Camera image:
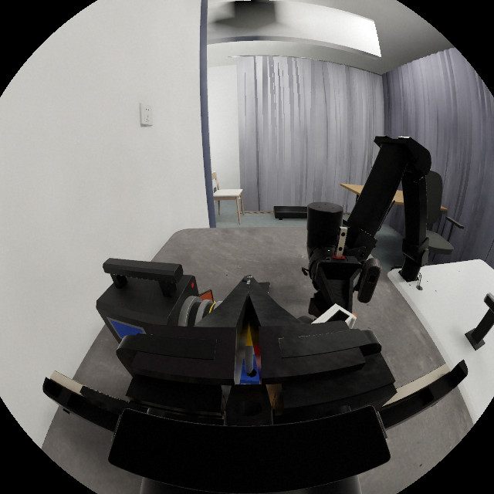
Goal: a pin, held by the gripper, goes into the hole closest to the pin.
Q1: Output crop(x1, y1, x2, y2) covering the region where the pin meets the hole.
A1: crop(200, 320, 300, 420)
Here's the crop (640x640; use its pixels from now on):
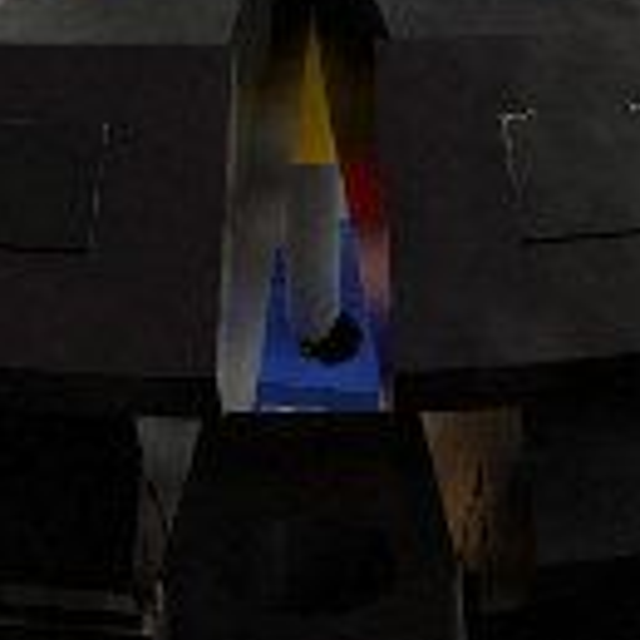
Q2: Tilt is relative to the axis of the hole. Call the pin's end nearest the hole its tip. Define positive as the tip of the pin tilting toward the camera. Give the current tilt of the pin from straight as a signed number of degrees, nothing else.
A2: 2
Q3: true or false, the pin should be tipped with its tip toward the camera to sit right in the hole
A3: false
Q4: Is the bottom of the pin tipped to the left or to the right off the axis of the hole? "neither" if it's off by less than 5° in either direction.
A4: neither
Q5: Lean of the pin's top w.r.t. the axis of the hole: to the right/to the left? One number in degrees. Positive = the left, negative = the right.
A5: -1
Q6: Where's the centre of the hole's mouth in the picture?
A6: (330, 337)
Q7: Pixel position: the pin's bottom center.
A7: (312, 330)
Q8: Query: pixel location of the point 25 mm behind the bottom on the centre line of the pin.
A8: (310, 238)
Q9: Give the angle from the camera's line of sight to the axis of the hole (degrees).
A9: 26
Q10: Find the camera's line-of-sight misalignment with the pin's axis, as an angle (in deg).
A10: 29
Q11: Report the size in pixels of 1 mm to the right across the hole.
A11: 7.2
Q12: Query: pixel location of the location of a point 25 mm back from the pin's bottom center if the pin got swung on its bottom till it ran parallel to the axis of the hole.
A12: (308, 245)
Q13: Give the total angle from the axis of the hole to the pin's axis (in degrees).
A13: 3
